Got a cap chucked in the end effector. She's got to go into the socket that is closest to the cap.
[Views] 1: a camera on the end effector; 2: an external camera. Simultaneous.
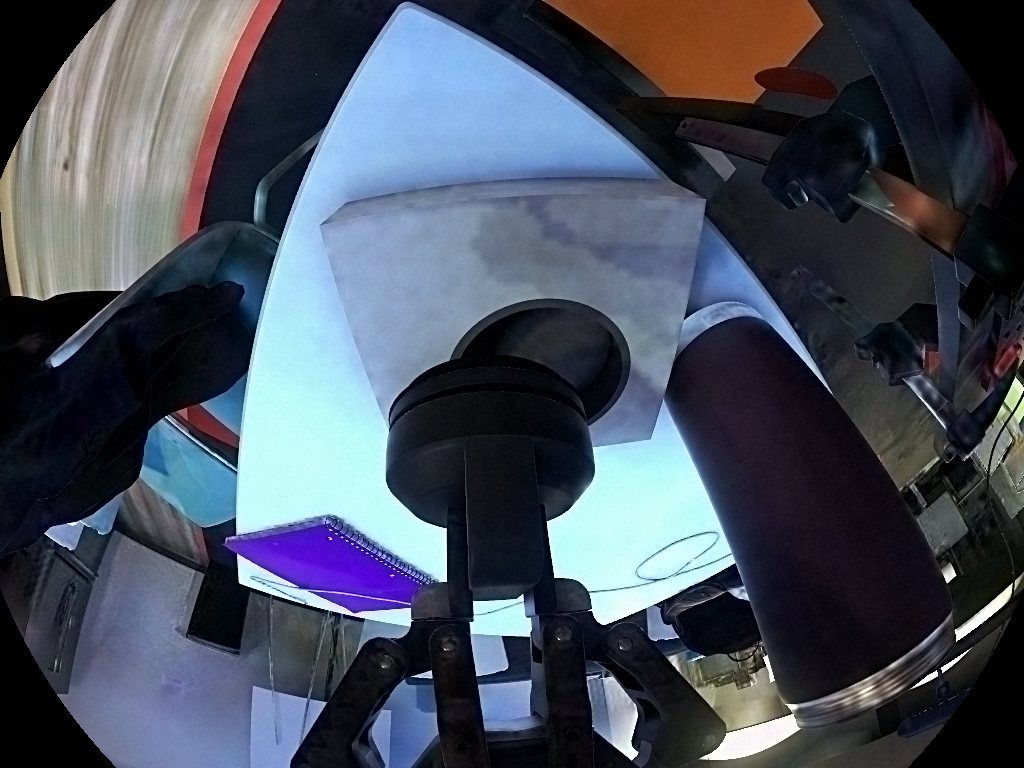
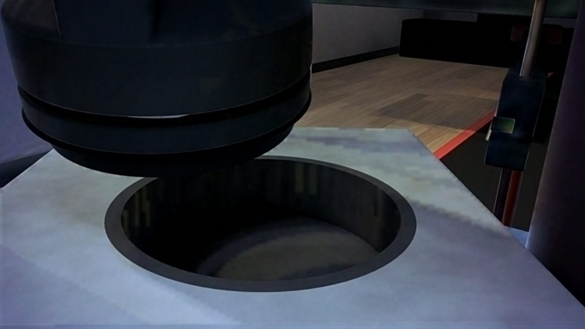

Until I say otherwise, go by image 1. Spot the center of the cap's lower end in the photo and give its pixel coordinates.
(486, 412)
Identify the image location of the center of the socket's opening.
(540, 381)
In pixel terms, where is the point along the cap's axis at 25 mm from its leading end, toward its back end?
(490, 467)
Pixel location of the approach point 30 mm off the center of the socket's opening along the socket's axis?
(551, 428)
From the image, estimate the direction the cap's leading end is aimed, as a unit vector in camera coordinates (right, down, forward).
[-0.09, -0.79, 0.61]
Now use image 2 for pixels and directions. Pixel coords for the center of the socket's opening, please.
(263, 204)
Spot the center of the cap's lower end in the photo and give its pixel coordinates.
(176, 113)
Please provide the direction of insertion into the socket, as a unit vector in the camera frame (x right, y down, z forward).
[-0.03, 0.94, 0.34]
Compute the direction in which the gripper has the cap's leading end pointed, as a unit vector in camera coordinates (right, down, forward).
[-0.03, 0.85, 0.52]
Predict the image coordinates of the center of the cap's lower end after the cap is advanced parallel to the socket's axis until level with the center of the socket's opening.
(180, 191)
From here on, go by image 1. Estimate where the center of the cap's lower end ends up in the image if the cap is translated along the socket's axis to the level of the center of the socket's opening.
(484, 373)
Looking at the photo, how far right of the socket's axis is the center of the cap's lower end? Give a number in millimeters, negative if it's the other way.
-25.2
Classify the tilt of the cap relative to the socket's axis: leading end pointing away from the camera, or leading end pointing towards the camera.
Towards
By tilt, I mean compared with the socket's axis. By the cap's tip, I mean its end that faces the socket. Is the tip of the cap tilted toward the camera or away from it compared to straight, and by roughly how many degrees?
Toward the camera, 11.1°
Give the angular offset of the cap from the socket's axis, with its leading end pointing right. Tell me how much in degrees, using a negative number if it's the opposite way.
1.1
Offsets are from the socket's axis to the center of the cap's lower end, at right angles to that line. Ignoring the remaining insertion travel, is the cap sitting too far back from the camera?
No.
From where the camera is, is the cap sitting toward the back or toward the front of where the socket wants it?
front
